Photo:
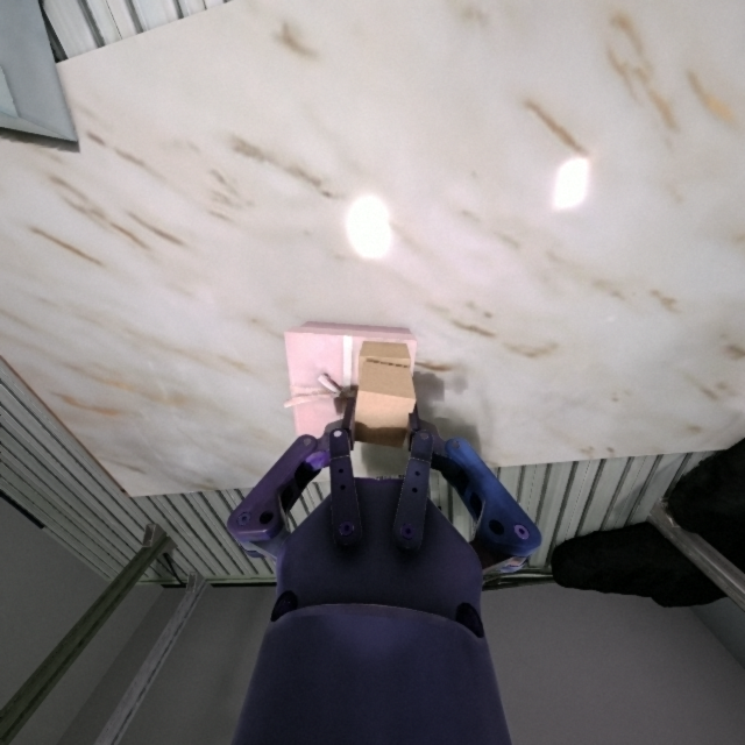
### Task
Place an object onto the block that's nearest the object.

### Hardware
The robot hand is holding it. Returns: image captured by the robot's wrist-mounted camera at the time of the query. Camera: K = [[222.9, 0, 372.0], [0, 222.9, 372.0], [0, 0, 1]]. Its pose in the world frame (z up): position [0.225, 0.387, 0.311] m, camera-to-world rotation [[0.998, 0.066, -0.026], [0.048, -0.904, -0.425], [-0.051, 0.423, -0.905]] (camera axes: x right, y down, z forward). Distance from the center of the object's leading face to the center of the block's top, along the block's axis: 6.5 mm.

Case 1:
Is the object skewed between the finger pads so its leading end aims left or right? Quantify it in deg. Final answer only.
0°
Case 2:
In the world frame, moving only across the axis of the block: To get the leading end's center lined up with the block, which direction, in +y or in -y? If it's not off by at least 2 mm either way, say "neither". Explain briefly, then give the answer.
Move right ≈ 0.2 mm, along [1.00, 0.05, 0.00]
Move away from the camera ≈ -0.8 mm, along [0.05, -1.00, 0.00]
y: 0.2 × 0.05 + -0.8 × -1.0 = 0.8 mm
Answer: neither
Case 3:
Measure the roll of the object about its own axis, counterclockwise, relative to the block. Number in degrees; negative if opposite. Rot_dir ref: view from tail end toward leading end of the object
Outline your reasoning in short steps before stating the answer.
Across its leading end, its midline runs from (360, 383) to (404, 390)
Matched to the block, that would run from (360, 385) to (404, 388)
So it's rolled about 6° clockwise
Answer: -6
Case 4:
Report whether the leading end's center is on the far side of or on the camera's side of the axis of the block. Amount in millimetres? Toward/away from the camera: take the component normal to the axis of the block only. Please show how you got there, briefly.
Leading end at (382, 387), block at (382, 383)
Gap along the axis ≈ 6.5 mm
Pushed straight on, it lands at (382, 383)
Its miss has a component of 0.7 px away from the camera
Scale that way ≈ 0.92 px/mm
Offset = 0.7 / 0.92 = 0.8 mm
Answer: 0.8 mm to the far side
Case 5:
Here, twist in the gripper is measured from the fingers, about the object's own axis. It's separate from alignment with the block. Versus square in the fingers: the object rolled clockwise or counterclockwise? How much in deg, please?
10° clockwise
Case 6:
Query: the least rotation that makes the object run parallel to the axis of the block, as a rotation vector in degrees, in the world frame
[-4, 0, 0]
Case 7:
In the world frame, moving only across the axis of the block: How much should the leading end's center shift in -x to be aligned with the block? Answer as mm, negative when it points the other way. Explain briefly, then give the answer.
Move right ≈ 0.2 mm, along [1.00, 0.05, 0.00]
Move away from the camera ≈ -0.8 mm, along [0.05, -1.00, 0.00]
x: 0.2 × 1.0 + -0.8 × 0.05 = 0.2 mm
Answer: -0.2
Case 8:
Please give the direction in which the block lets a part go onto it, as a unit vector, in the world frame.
[0.00, 0.00, -1.00]
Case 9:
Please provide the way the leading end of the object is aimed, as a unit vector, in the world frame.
[0.00, 0.06, -1.00]
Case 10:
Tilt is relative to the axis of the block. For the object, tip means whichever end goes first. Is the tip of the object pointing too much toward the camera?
Yes
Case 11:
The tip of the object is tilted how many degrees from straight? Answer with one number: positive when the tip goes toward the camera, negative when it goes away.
+4°
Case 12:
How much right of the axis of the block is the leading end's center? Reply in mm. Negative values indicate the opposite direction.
-0.2
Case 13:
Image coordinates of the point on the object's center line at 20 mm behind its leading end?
(382, 399)
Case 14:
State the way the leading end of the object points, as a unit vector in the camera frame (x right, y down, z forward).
[0.06, -0.48, 0.88]
